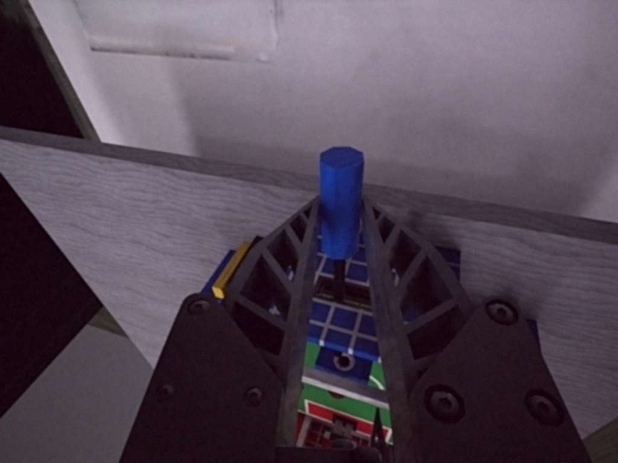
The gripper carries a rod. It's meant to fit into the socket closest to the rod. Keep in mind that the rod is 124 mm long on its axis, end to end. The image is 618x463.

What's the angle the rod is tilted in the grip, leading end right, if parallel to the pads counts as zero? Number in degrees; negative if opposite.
0
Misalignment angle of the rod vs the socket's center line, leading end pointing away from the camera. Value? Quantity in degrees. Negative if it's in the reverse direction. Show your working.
Leading end at [337, 355]
50 mm back along its center line: [338, 300]
If it were straight, that would be at [340, 302]
The difference has a component of 2.1 px away from the camera
At about 1.8 px/mm, that's 2.1 / 1.8 = 1.2 mm
Its back end leans asin(1.2 / 50) = 1° that way, so its leading end points toward the camera
Answer: -1
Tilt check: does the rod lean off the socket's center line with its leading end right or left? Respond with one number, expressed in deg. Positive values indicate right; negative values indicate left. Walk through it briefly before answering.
Leading end at [337, 355]
50 mm back along its center line: [338, 300]
If it were straight, that would be at [340, 302]
The difference has a component of 1.5 px left
At about 2.18 px/mm, that's 1.5 / 2.18 = 0.7 mm
Its back end leans asin(0.7 / 50) = 1° that way, so its leading end points right
Answer: 1
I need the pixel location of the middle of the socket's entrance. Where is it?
[344, 360]
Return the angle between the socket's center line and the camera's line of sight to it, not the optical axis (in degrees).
27°
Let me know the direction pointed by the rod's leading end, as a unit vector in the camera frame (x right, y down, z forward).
[0.05, 0.75, 0.66]
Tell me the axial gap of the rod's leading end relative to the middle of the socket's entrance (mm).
9.3 mm
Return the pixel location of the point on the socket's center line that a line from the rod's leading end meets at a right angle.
[344, 352]
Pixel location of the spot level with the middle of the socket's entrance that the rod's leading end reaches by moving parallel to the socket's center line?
[337, 363]
